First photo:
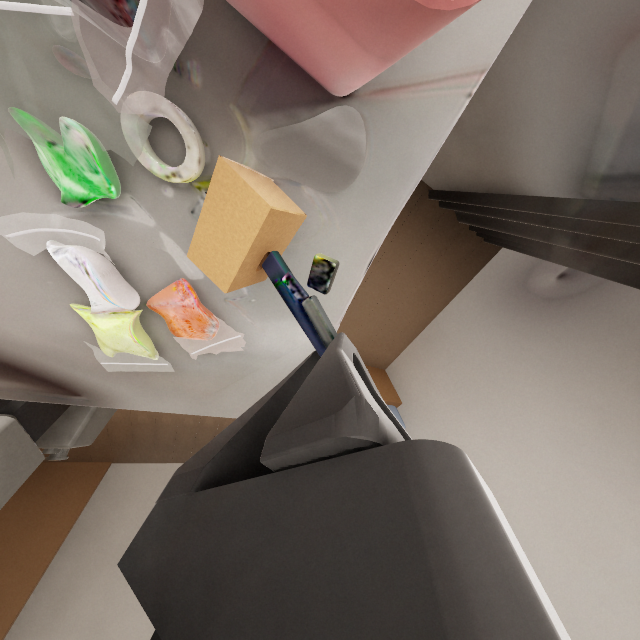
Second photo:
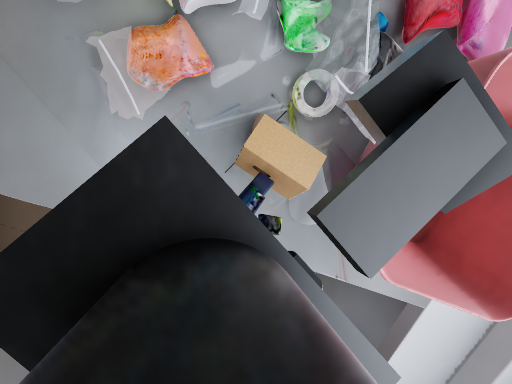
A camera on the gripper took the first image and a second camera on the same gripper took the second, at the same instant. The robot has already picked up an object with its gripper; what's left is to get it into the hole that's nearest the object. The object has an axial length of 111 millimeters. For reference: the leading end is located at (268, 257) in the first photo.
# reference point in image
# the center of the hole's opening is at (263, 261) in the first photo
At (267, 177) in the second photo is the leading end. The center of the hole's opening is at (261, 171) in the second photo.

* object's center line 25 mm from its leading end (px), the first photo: (291, 293)
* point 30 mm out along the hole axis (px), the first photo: (298, 295)
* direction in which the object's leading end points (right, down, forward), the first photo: [-0.53, -0.85, 0.03]
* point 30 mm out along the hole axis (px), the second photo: (241, 204)
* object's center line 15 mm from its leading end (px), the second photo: (255, 190)
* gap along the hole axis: 2.5 mm
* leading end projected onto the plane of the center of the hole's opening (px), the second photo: (268, 175)
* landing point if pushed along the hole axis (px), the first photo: (265, 254)

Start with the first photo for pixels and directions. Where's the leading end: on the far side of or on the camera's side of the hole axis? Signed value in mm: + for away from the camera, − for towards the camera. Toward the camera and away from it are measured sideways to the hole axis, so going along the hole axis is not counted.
-5.1

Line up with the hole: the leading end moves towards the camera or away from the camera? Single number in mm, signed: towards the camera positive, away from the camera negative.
-5.1

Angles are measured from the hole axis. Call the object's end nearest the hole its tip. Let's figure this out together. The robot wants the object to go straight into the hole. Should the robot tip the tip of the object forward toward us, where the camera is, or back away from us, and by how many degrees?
Forward toward us, 3.2 degrees.

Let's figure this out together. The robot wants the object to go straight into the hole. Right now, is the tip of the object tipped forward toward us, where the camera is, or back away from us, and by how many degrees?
Back away from us, 3.2 degrees.

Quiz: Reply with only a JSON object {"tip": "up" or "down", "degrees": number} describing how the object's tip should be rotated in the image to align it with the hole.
{"tip": "down", "degrees": 13.3}

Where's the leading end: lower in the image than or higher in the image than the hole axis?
higher

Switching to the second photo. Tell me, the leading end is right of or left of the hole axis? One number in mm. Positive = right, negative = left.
6.1

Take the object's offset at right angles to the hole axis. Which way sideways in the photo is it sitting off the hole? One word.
right
